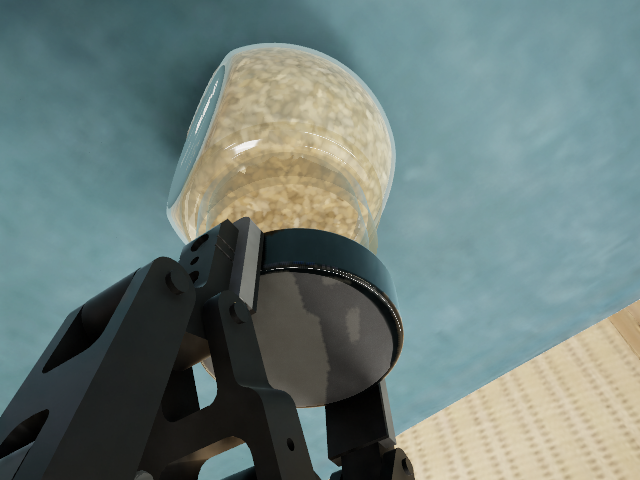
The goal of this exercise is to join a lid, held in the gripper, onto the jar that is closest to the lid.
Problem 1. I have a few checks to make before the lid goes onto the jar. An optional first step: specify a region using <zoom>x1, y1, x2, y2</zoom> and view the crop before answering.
<zoom>60, 80, 450, 470</zoom>
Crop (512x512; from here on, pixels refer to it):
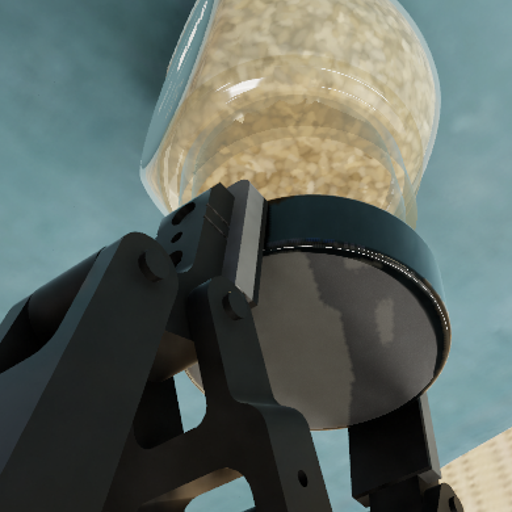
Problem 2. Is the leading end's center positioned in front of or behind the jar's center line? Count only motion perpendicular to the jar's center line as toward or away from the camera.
behind
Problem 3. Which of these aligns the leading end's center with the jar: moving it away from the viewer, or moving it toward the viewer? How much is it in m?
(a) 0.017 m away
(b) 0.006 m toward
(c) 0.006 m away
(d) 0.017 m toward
d
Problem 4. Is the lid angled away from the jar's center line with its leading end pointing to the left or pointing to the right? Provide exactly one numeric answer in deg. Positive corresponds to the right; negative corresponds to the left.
6
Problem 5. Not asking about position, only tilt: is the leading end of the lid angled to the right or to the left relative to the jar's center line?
right
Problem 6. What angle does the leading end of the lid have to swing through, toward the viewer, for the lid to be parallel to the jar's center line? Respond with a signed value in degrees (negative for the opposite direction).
2
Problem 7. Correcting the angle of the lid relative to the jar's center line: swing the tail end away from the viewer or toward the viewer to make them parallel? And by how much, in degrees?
away, 2 deg
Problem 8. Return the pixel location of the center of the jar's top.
[299, 229]
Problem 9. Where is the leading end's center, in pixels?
[315, 295]
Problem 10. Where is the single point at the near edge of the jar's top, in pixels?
[286, 125]
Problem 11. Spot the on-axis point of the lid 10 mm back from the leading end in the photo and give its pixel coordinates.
[314, 323]
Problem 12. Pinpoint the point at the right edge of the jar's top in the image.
[418, 215]
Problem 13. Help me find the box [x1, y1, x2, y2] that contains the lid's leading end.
[187, 193, 441, 376]
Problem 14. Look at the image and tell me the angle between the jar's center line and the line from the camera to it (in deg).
40 deg
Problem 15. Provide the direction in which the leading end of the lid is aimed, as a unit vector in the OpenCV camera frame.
[-0.01, -0.60, 0.80]
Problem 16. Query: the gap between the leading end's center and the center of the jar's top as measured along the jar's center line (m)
0.007 m
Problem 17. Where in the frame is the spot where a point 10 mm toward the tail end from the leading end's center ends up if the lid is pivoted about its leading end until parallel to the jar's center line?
[318, 324]
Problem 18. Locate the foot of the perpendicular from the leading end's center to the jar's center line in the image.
[301, 249]
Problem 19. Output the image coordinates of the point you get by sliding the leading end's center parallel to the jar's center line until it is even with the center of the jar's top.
[312, 275]
